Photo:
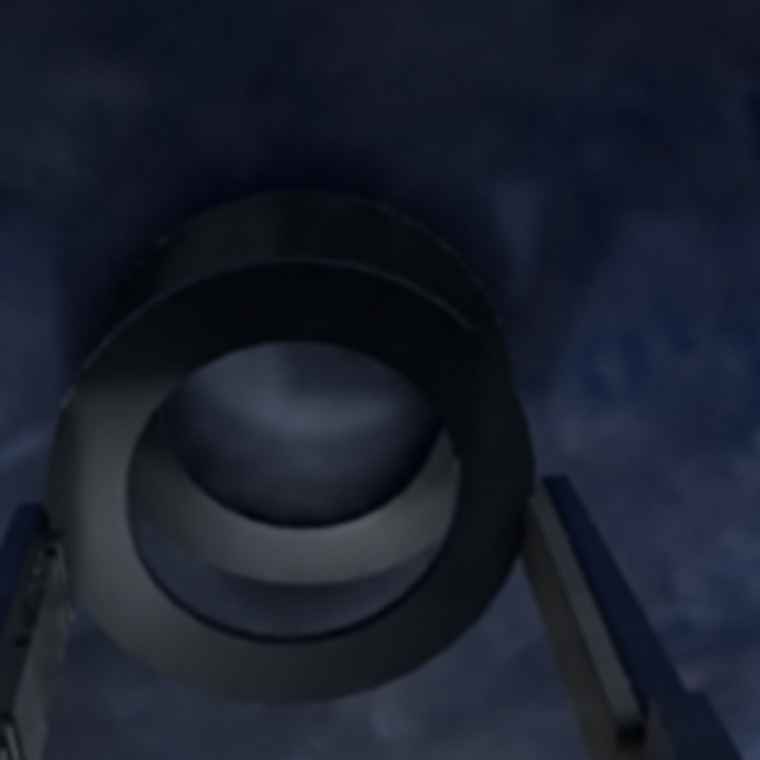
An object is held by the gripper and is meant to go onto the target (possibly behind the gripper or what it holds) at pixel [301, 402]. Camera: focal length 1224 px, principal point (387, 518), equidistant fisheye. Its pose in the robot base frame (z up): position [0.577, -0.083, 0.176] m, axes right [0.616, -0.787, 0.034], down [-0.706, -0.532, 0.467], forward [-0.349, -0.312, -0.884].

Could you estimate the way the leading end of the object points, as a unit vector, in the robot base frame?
[-0.07, 0.07, -1.00]
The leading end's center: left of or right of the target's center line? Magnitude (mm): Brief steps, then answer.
Leading end at (292, 494), target at (301, 402)
Gap along the axis ≈ 27.6 mm
Pushed straight on, it lands at (298, 413)
Its miss has a component of 1.3 px left
Scale that way ≈ 6.54 px/mm
Offset = 1.3 / 6.54 = 0.2 mm
Answer: left, 0.2 mm
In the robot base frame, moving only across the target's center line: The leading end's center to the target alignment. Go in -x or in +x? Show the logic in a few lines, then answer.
Move right ≈ 0.2 mm, along [0.53, -0.85, 0.00]
Move away from the camera ≈ -1.9 mm, along [-0.85, -0.53, 0.00]
x: 0.2 × 0.53 + -1.9 × -0.85 = 1.7 mm
Answer: +x
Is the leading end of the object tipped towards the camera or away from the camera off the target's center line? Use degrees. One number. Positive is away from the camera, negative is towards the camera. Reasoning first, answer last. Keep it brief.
If it were straight, the object would be seen about 27° from end-on
It's seen about 26° from end-on
Its rear end leans 27 - 26 = 1° towards the camera, so its leading end points away from the camera
Answer: 1
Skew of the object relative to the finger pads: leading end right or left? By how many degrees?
Unclear from this view: somewhere between 30° left and 4° right. A closer look or another angle would help.
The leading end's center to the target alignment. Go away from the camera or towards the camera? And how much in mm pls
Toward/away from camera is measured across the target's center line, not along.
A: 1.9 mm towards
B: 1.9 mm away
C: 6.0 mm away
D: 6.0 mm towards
A
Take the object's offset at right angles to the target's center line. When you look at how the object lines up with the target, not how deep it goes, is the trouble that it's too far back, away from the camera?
Yes
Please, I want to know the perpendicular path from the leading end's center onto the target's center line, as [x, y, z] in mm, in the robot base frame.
[1.7, 0.8, 0.0]
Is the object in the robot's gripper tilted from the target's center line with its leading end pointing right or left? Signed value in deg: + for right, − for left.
-5
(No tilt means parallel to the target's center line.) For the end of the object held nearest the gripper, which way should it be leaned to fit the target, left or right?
left
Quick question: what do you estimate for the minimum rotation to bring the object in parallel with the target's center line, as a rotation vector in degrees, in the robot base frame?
[-4, -4, 0]
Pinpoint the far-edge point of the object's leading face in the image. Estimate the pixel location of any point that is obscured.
(278, 695)
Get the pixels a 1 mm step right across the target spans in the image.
6.6
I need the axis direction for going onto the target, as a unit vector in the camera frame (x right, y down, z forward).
[-0.03, -0.47, 0.88]
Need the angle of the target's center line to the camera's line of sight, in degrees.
22°
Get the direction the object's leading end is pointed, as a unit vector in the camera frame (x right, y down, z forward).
[-0.13, -0.45, 0.88]
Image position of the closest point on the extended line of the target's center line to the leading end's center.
(294, 482)
